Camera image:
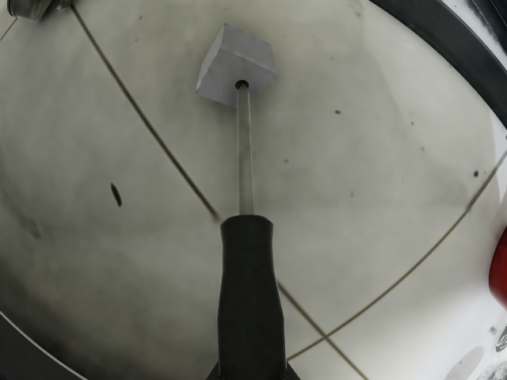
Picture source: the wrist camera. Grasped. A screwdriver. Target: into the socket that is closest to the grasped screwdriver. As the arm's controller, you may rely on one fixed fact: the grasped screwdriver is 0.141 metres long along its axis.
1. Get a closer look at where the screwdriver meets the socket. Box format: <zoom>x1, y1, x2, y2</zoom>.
<zoom>180, 50, 280, 150</zoom>
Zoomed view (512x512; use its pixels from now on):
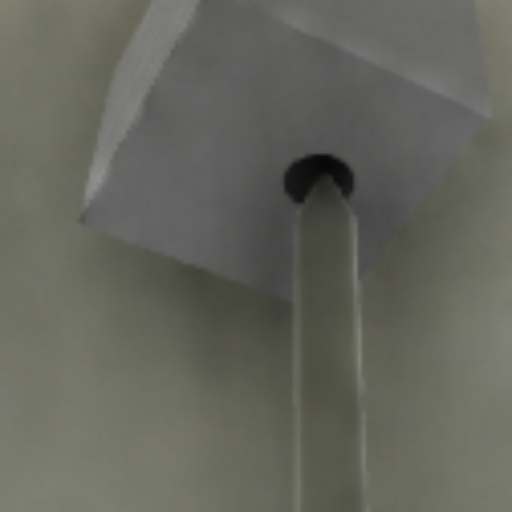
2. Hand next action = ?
Swing the screwdriver's back end 4.1° toward the camera, pivoting on its leading end. Shift the screwdriver 1.9 mm away from the camera. Then guide it straight in.
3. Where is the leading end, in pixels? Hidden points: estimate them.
(324, 178)
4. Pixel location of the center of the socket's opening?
(319, 182)
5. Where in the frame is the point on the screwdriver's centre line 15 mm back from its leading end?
(326, 303)
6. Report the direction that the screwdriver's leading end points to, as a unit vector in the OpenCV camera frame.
[-0.04, -0.91, 0.41]
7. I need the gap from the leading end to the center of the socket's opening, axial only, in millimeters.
1.8 mm
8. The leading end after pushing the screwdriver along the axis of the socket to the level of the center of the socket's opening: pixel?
(324, 165)
